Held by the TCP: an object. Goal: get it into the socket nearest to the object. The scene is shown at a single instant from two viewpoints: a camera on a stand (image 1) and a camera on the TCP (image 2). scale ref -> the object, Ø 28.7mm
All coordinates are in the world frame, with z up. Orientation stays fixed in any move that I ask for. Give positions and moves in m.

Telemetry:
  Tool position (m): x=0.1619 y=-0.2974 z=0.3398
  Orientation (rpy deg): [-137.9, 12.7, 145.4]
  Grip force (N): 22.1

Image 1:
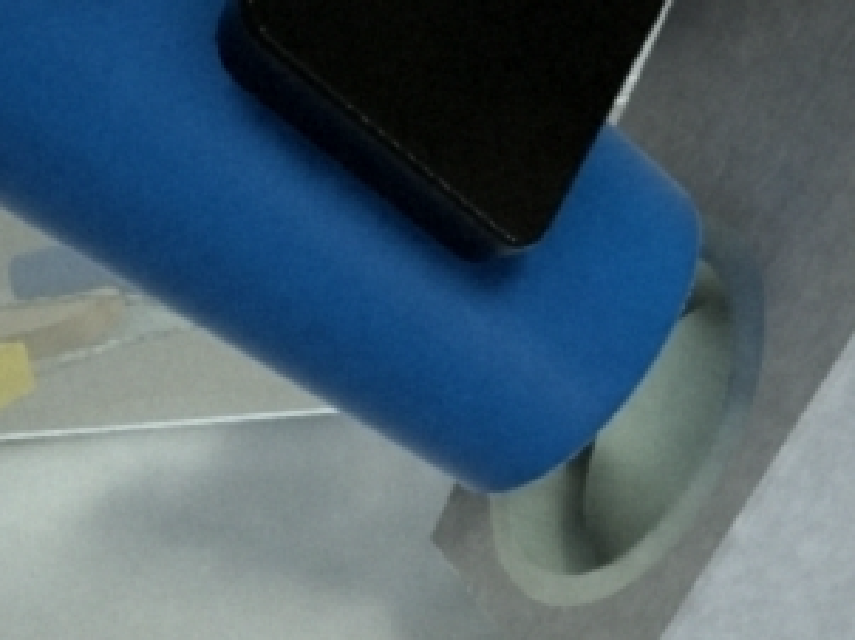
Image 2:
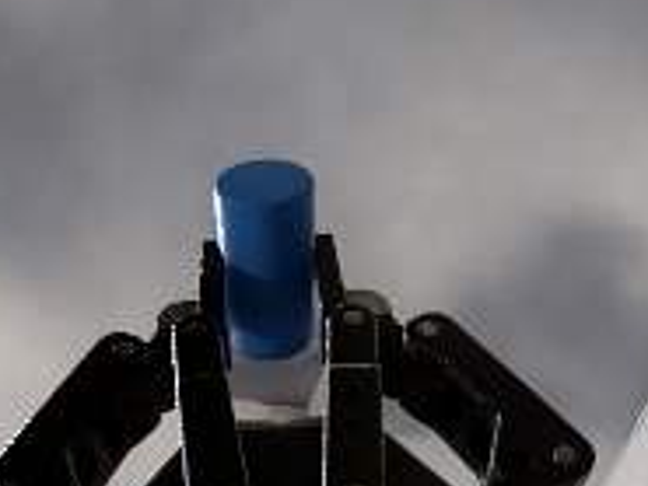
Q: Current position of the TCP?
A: x=0.1619 y=-0.2974 z=0.3398
